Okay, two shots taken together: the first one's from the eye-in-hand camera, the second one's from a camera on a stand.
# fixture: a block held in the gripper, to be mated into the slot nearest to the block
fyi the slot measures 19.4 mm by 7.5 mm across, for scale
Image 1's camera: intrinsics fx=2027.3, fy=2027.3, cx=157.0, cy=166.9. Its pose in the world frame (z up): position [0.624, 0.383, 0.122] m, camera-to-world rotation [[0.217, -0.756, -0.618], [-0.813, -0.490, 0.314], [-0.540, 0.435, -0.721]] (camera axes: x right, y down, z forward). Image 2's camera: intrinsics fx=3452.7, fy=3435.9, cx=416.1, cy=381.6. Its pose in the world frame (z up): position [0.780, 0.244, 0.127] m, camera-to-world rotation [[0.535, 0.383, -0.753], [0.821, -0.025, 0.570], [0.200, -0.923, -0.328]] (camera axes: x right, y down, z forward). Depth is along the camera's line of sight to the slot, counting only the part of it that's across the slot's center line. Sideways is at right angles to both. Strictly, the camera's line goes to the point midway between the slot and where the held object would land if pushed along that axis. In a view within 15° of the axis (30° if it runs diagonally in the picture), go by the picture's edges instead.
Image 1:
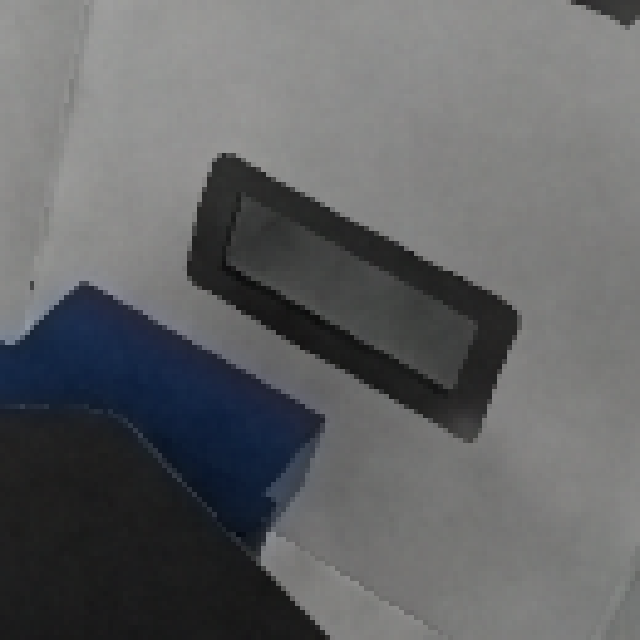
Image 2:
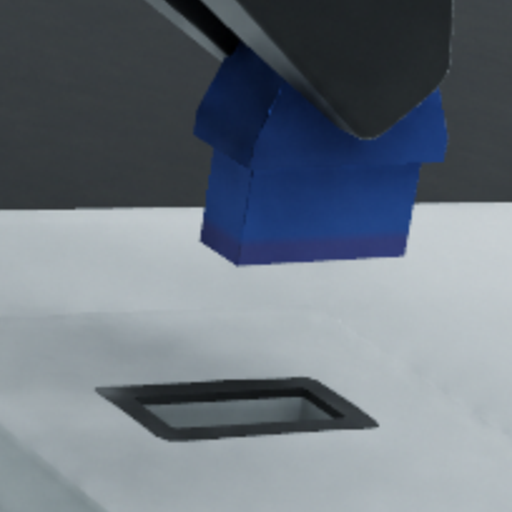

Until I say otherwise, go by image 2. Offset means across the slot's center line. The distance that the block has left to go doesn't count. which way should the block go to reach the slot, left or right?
left
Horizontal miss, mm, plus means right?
2.7 mm
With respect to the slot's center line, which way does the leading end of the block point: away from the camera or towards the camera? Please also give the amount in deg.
Away, 1°
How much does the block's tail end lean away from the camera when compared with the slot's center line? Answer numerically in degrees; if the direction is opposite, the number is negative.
-1
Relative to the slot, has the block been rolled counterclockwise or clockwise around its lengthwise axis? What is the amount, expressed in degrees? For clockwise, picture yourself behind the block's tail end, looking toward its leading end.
Clockwise, 1°
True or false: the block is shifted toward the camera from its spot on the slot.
False
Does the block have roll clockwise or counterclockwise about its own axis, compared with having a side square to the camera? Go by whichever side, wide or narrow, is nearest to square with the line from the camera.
Counterclockwise
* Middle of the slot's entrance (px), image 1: (343, 294)
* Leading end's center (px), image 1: (192, 383)
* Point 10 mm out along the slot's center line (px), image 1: (272, 366)
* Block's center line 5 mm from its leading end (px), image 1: (152, 425)
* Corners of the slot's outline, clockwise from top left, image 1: (239, 189), (479, 322), (449, 401), (217, 268)
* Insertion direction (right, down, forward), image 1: [0.54, -0.43, 0.72]
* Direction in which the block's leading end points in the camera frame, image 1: [0.51, -0.45, 0.73]
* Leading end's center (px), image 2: (302, 248)
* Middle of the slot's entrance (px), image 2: (240, 407)
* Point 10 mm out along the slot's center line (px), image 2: (260, 307)
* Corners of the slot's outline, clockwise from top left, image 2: (130, 396), (304, 388), (348, 418), (172, 428)
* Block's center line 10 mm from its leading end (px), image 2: (320, 145)
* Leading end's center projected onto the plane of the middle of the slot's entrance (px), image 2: (270, 409)
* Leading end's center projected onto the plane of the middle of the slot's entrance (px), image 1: (311, 267)
